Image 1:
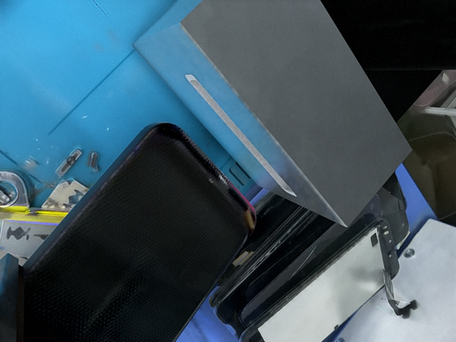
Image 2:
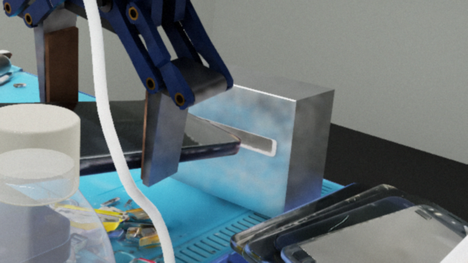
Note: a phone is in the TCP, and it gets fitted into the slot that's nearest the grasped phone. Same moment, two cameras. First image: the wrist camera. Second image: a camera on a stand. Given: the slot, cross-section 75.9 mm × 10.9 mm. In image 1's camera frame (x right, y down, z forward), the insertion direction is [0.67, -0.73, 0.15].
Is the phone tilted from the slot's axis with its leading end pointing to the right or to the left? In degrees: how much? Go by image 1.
left, 5°

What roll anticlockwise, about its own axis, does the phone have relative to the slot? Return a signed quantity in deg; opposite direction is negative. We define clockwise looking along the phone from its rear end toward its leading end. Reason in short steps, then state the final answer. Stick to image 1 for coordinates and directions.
Across its leading end, its midline runs from (172, 120) to (252, 209)
Matched to the slot, that would run from (168, 120) to (258, 211)
So it's rolled about 8° clockwise
=> -8

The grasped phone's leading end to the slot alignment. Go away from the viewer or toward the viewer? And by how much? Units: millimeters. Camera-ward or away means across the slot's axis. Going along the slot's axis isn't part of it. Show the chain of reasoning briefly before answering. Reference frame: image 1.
Image 1: leading end at (216, 169), slot at (244, 140)
Image 2: leading end at (203, 126), slot at (226, 133)
Let g be the gap along the axis, d the offset away from image 1's camera, and s the offset to the right in image 1
s ≈ -0.2 mm
In image 1 it looks 18.0 mm out along the axis: 0.97 g + 0.23 d = 18.0
In image 2 it looks -9.3 mm across the axis (down is positive): 1.0 d + 0.07 s = -9.3
Solving: g = 20.8 mm, d = -9.3 mm
=> away, 9.3 mm

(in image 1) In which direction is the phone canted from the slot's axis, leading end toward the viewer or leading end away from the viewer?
away
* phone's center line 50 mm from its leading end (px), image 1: (144, 260)
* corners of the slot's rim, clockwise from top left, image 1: (188, 80), (196, 80), (293, 193), (282, 188)
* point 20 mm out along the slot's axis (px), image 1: (216, 170)
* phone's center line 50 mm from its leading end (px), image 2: (152, 129)
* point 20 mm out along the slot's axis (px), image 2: (207, 139)
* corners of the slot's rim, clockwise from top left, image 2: (185, 113), (272, 140), (271, 155), (184, 127)
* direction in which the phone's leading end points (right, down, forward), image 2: [0.57, -0.05, 0.82]
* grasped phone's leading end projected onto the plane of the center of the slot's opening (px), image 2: (222, 120)
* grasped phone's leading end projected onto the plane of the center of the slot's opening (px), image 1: (247, 136)
